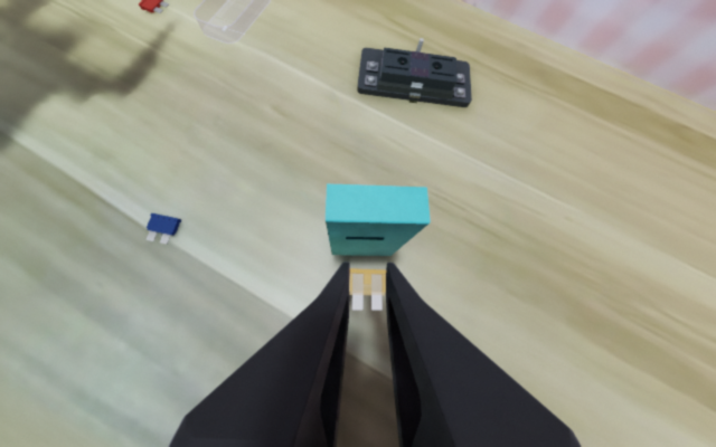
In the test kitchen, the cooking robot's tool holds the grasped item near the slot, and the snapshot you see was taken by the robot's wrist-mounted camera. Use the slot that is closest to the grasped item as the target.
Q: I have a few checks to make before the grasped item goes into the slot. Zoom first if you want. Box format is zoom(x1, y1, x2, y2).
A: zoom(310, 200, 440, 330)
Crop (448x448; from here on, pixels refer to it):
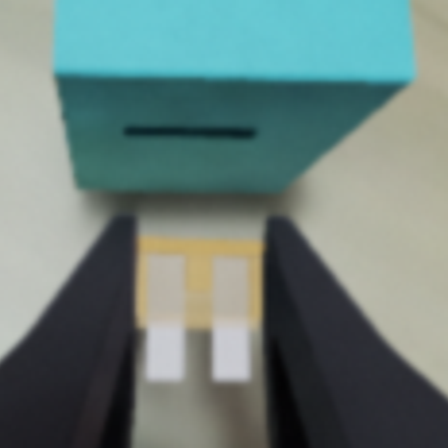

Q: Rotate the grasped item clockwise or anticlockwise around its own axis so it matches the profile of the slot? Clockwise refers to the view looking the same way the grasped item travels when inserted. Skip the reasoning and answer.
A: anticlockwise

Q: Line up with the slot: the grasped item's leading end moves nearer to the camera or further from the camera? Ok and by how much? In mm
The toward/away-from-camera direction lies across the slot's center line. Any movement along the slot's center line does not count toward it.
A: Unclear from this view: somewhere between 3.0 mm nearer and 7.0 mm further. A closer look or another angle would help.

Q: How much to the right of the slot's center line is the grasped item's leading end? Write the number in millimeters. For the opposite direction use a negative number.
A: +0.9
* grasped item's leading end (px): (198, 240)
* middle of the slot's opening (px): (191, 132)
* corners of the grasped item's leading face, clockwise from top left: (129, 239), (135, 236), (267, 241), (256, 244)
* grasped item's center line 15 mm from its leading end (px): (198, 355)
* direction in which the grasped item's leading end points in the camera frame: [0.01, -0.96, 0.29]
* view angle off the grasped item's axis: 84°
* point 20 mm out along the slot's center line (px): (192, 275)

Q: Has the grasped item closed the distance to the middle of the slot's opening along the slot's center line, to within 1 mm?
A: no
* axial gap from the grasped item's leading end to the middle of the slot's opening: 15.3 mm
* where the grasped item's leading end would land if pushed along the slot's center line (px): (197, 131)
